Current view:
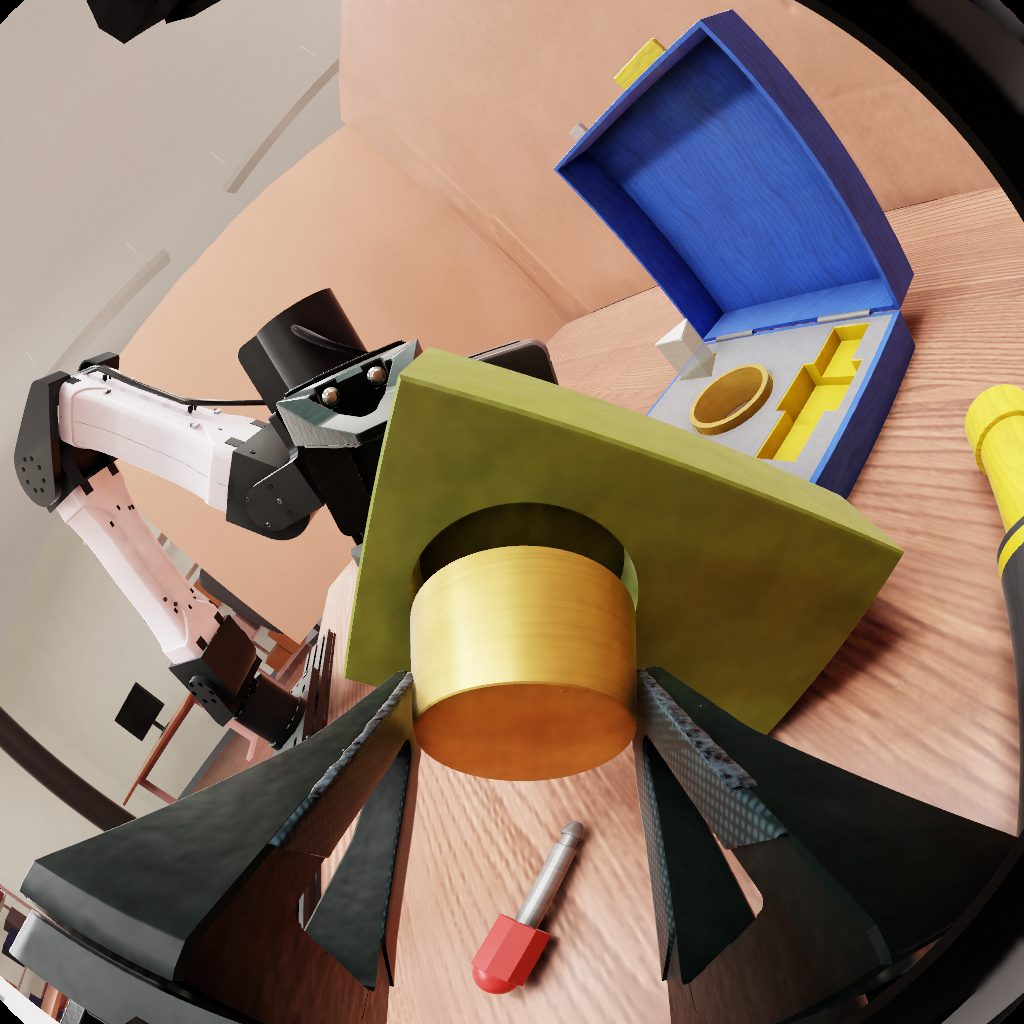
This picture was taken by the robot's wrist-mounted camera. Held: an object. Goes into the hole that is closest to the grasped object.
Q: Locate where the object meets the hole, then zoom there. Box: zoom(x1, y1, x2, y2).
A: zoom(300, 360, 760, 820)
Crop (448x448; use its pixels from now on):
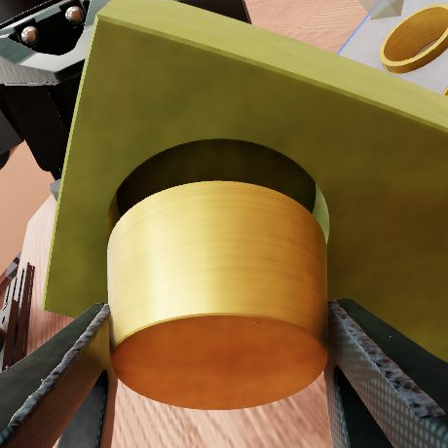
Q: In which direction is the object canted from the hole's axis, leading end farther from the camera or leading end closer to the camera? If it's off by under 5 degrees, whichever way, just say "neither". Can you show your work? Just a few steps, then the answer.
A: If it were straight, the object would be seen about 41° from end-on
It's seen about 50° from end-on
Its tail end leans 50 - 41 = 9° farther from the camera, so its leading end points closer to the camera
Answer: closer
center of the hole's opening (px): (218, 240)
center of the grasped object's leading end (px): (217, 262)
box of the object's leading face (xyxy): [108, 179, 325, 321]
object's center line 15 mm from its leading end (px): (218, 316)
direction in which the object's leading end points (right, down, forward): [0.00, -0.60, 0.80]
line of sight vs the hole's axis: 38 degrees
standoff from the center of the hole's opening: 8.6 mm
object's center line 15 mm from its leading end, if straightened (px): (218, 309)
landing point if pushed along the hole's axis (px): (216, 239)
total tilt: 9 degrees
